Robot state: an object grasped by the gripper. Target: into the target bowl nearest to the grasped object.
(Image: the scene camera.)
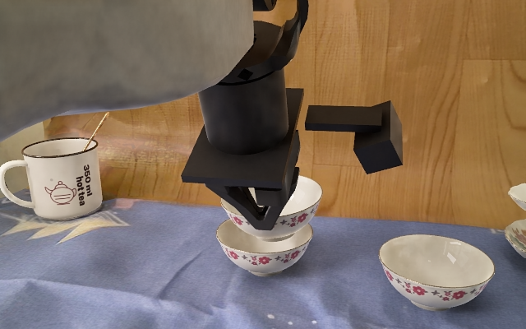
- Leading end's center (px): (274, 231)
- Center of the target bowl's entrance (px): (264, 230)
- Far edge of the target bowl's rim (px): (264, 212)
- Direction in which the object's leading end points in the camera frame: [0.09, 0.93, 0.36]
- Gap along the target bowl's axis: 4.6 mm
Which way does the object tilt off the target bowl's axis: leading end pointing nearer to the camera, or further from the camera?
Further
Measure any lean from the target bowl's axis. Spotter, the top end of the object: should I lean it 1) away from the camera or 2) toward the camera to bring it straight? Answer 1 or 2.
1
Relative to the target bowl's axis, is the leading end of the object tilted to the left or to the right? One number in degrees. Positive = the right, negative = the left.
+4
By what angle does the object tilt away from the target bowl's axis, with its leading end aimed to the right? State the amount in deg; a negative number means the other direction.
+4
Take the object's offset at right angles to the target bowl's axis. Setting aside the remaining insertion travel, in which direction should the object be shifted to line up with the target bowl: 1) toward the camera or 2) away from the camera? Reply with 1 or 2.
2
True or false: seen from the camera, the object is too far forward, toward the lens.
True
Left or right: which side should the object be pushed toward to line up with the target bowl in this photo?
left
